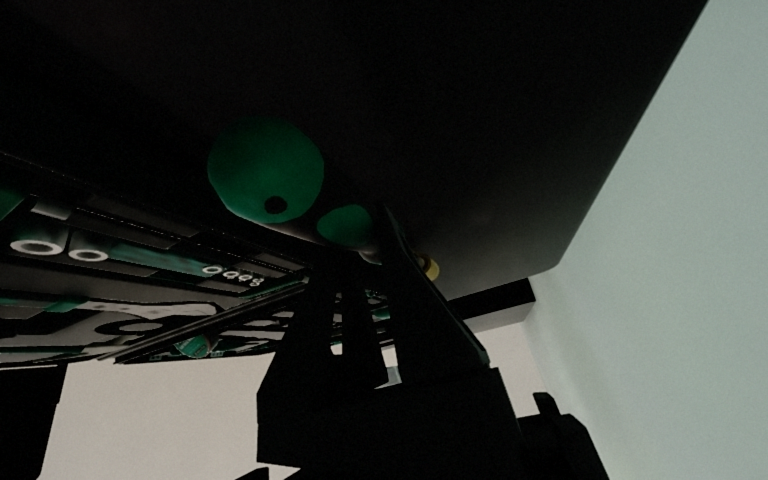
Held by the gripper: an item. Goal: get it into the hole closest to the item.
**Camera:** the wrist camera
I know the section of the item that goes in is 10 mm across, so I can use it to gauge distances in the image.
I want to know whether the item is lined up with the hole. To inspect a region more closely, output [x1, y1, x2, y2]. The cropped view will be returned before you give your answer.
[360, 200, 460, 300]
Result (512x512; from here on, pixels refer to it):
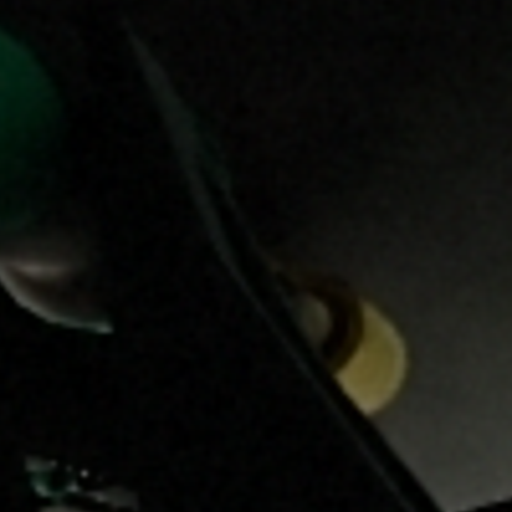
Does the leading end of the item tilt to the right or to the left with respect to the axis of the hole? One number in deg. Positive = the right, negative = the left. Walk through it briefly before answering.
Leading end at [302, 324]
50 mm back along its center line: [232, 281]
If it were straight, that would be at [203, 245]
The difference has a component of 27.4 px to the right
At about 6.57 px/mm, that's 27.4 / 6.57 = 4.2 mm
Its tail end leans asin(4.2 / 50) = 5° that way, so its leading end points to the left
=> -5
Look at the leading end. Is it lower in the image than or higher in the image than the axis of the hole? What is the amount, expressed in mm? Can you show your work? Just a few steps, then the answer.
Leading end at [302, 324], hole at [307, 326]
Gap along the axis ≈ 6.9 mm
Pushed straight in, it lands at [314, 332]
Its miss has a component of 6.6 px toward the bottom of the picture
Scale that way ≈ 5.41 px/mm
Offset = 6.6 / 5.41 = 1.2 mm
=> Lower, 1.2 mm
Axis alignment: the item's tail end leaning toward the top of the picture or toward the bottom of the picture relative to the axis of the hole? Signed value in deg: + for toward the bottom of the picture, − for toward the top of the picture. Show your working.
Leading end at [302, 324]
50 mm back along its center line: [232, 281]
If it were straight, that would be at [203, 245]
The difference has a component of 38.4 px toward the bottom of the picture
At about 6.64 px/mm, that's 38.4 / 6.64 = 5.8 mm
Its tail end leans asin(5.8 / 50) = 7° that way, so its leading end points toward the top of the picture
=> 7
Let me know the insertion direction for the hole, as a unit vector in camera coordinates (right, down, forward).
[0.40, 0.30, 0.87]
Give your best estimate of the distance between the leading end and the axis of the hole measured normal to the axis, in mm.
1.6 mm
